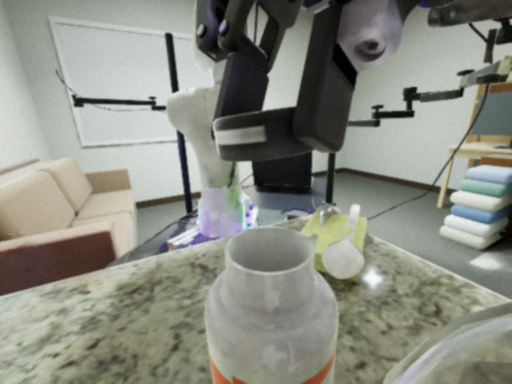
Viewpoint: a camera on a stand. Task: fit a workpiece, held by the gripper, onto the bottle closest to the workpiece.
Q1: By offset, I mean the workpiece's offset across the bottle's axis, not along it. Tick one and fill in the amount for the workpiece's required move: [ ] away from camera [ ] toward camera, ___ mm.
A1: Toward camera, 19.2 mm
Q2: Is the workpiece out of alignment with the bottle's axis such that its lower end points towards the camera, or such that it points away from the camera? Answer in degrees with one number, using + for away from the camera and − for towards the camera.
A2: 1
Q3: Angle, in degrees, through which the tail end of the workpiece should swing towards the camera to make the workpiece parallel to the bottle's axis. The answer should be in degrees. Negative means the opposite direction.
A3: -1
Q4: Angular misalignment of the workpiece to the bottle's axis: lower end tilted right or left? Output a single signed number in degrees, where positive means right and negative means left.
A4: 6
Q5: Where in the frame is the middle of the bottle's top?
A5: (268, 245)
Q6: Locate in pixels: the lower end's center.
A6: (269, 150)
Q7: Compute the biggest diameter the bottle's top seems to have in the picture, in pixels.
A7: 91
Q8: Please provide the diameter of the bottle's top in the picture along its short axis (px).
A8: 49
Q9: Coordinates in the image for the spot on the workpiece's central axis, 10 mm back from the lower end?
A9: (266, 124)
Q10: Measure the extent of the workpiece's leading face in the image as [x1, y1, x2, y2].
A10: [219, 141, 321, 162]
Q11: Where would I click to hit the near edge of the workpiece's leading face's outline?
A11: (270, 159)
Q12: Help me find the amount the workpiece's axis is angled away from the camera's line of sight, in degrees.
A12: 82
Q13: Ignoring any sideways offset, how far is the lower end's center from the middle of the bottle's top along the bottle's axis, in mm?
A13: 31.3 mm
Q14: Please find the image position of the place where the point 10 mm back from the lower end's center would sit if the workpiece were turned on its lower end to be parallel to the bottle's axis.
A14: (269, 124)
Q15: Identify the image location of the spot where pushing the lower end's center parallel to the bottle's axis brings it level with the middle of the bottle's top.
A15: (270, 222)
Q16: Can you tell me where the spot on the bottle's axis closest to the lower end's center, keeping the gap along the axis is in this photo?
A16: (267, 158)
